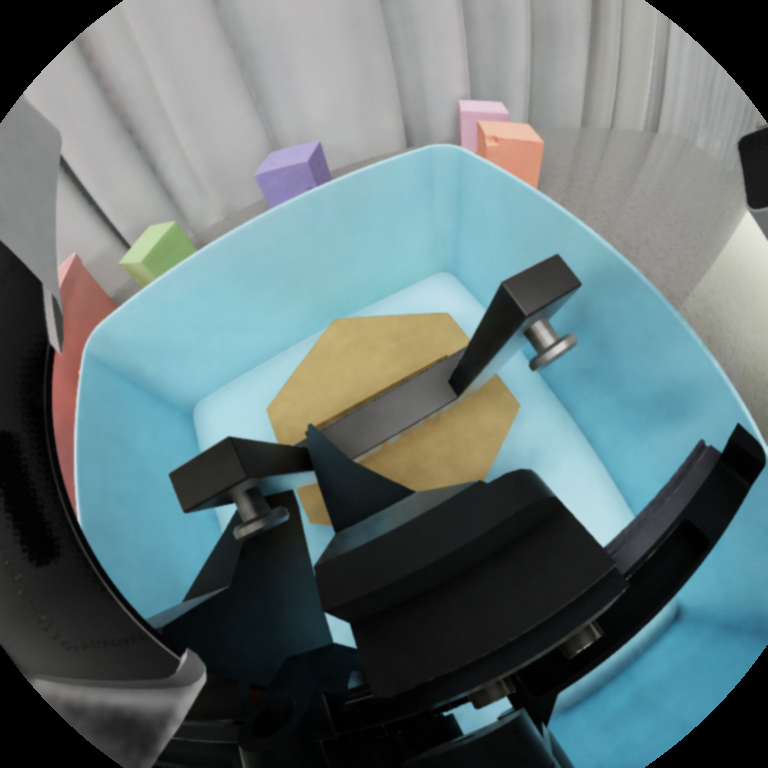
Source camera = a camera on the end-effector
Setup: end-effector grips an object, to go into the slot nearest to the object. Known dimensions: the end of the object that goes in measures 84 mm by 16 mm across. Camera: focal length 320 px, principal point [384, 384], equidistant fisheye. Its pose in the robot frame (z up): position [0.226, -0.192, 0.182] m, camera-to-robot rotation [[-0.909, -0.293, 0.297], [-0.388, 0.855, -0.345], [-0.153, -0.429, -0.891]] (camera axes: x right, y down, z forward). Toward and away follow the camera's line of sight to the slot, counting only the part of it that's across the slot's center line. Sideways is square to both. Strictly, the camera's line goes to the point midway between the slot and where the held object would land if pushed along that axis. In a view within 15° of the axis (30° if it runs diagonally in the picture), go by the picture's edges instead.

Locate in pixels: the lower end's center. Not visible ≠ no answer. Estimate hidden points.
[391, 424]
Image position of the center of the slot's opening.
[385, 408]
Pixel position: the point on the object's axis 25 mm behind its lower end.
[389, 417]
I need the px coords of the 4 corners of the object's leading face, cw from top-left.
[309, 452], [456, 367], [473, 394], [324, 481]
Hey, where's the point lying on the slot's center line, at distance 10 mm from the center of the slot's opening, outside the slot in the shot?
[382, 401]
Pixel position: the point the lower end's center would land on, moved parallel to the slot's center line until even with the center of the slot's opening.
[394, 430]
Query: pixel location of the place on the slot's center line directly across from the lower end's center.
[382, 401]
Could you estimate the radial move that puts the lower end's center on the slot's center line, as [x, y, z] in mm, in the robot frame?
[8.9, -9.6, 0.0]
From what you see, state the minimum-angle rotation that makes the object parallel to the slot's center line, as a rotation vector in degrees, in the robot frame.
[10, 10, 0]
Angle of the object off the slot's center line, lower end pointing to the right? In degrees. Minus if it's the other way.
0
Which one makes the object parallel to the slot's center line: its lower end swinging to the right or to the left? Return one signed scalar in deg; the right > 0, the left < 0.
0
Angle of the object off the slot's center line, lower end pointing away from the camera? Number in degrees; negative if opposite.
14
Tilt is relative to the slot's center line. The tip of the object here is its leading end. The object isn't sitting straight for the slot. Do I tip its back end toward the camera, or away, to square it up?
Away
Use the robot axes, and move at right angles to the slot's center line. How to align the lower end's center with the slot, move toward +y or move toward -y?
-y
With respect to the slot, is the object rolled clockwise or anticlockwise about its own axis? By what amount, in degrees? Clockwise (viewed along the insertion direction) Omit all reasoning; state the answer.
1 deg anticlockwise
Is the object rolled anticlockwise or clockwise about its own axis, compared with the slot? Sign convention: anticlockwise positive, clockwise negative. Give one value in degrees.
1
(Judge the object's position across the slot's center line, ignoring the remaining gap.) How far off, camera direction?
13 mm too close to the camera.
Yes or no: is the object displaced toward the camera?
Yes
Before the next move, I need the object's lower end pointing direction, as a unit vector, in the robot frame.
[0.17, -0.16, -0.97]
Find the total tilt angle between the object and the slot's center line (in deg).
14
